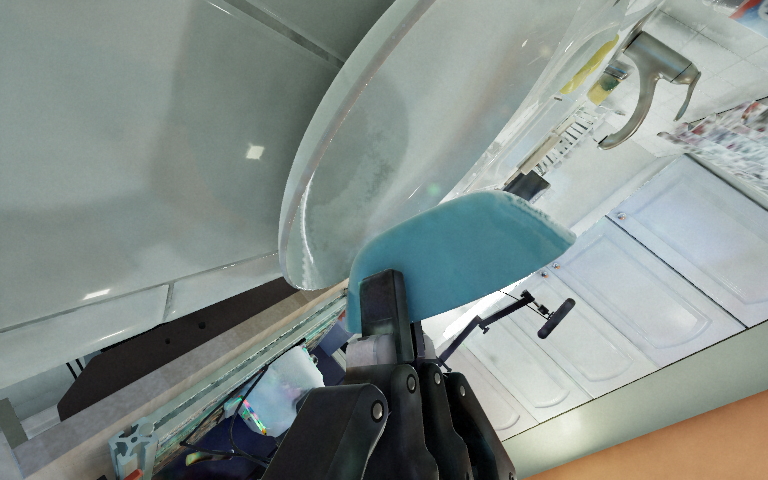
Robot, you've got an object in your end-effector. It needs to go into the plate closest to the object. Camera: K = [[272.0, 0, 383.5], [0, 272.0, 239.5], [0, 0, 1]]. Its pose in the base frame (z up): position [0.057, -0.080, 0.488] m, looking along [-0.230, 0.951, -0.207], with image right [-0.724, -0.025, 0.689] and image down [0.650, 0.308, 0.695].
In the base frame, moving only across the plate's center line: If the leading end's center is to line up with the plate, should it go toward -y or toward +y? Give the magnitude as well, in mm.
18.4 mm -y

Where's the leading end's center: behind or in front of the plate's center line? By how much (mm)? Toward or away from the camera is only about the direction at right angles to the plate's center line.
Hard to tell from this view: somewhere between 2.0 mm in front and 8.0 mm behind. I'd look again from closer, or from another side.

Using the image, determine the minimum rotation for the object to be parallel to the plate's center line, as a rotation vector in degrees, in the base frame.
[12, -19, 0]

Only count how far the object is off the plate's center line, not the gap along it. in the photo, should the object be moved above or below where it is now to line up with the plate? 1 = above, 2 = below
1

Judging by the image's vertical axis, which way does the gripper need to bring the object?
Up

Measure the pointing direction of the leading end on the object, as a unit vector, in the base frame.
[-0.32, -0.21, -0.92]

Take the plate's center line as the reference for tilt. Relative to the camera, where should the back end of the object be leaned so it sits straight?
Toward the camera
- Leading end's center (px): x=421, y=216
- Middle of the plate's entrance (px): x=435, y=167
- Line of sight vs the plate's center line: 76°
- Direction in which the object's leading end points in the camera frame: [-0.40, -0.91, 0.07]
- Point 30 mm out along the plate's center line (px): x=471, y=199
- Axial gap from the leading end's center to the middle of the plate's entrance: 13.8 mm
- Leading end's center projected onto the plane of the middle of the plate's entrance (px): x=406, y=202
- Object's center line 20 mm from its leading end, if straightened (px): x=443, y=237
